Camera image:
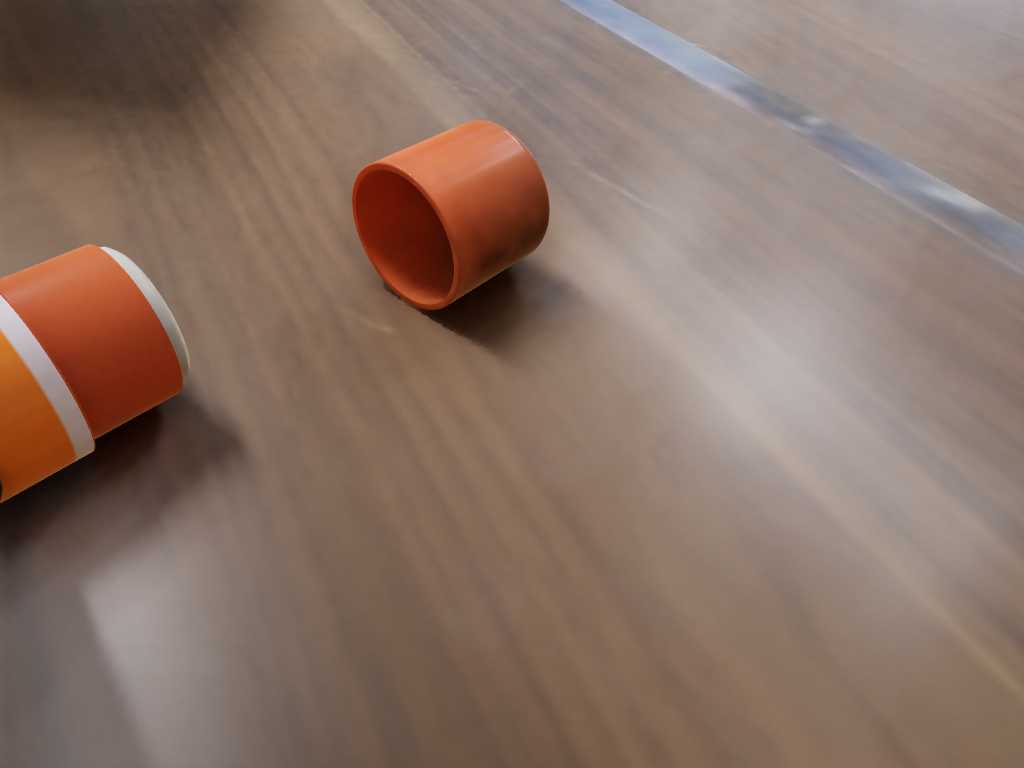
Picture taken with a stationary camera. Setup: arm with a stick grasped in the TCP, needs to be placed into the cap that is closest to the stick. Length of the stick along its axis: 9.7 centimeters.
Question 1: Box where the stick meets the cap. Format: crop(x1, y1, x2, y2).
crop(0, 0, 630, 630)
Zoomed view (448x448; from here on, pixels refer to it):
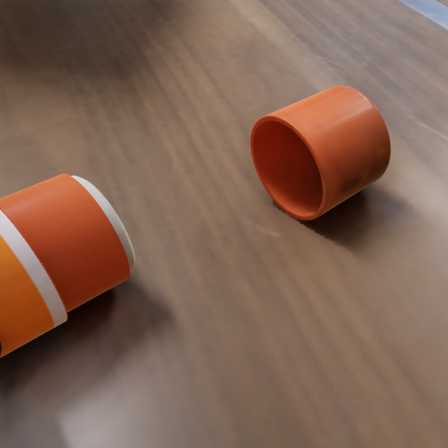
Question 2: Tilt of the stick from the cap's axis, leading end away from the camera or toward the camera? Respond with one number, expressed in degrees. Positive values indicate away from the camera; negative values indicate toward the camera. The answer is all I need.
1
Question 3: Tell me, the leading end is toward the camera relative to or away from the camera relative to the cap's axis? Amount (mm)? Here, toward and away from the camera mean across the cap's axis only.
9.1 mm away
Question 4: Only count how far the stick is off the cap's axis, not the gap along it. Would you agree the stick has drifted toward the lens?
No
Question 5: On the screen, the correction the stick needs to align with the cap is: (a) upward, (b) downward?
(b) downward
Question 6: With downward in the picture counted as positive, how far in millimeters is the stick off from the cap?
-7.4 mm
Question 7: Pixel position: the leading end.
[105, 223]
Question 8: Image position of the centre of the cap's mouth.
[286, 170]
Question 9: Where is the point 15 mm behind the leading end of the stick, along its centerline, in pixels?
[33, 257]
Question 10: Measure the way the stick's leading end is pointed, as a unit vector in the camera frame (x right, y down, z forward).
[0.65, -0.49, 0.57]
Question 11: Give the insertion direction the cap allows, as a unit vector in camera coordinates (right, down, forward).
[0.66, -0.50, 0.56]
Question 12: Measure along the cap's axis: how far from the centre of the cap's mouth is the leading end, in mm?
41.0 mm
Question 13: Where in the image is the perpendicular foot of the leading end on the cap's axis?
[135, 249]
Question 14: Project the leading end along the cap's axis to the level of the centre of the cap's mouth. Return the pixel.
[255, 152]
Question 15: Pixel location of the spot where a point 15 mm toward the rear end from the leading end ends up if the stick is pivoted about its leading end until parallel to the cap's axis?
[33, 257]
